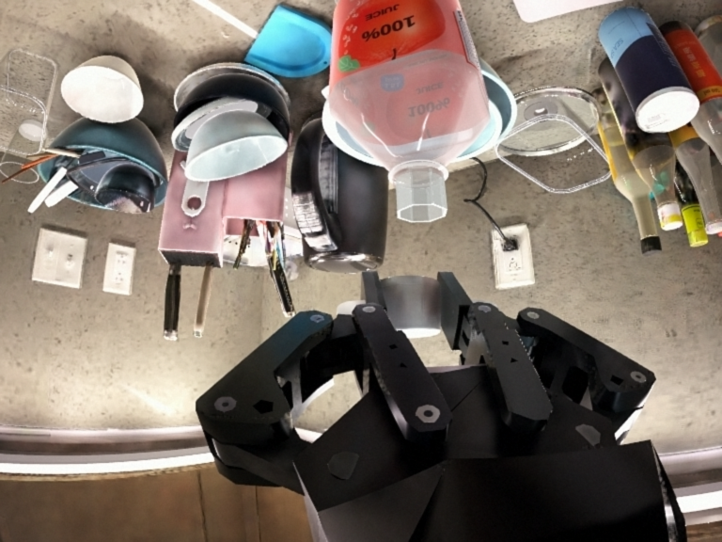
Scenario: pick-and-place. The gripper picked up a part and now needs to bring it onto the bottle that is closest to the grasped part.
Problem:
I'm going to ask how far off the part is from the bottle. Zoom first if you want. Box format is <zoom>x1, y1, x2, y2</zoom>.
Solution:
<zoom>310, 190, 540, 420</zoom>
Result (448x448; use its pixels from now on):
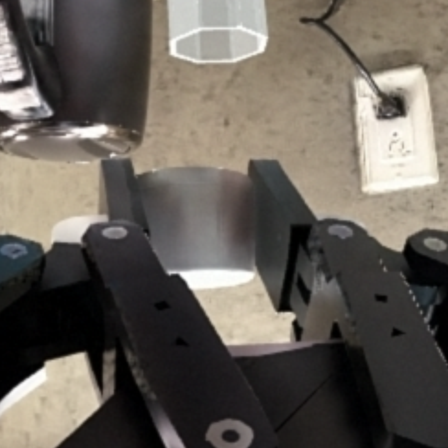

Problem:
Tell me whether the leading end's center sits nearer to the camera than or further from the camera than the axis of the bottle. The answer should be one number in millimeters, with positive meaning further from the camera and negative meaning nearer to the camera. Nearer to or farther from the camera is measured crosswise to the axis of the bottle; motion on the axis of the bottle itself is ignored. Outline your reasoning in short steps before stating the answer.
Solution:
Leading end at (186, 184), bottle at (217, 46)
Gap along the axis ≈ 37.0 mm
Pushed straight on, it lands at (180, 43)
Its miss has a component of 4.4 px nearer to the camera
Scale that way ≈ 1.42 px/mm
Offset = 4.4 / 1.42 = 3.1 mm
Answer: -3.1

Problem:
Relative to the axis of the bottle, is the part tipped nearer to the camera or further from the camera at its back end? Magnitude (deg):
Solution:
5° nearer

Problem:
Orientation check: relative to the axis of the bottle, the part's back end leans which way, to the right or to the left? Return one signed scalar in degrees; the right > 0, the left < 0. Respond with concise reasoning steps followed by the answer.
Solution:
Leading end at (186, 184)
20 mm back along its center line: (189, 265)
If it were straight, that would be at (188, 266)
The difference has a component of 1.0 px to the right
At about 4.17 px/mm, that's 1.0 / 4.17 = 0.2 mm
Its back end leans asin(0.2 / 20) = 1° that way, so its leading end points to the left
Answer: 1
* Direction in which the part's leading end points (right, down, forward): [0.00, -0.95, 0.31]
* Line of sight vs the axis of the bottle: 68°
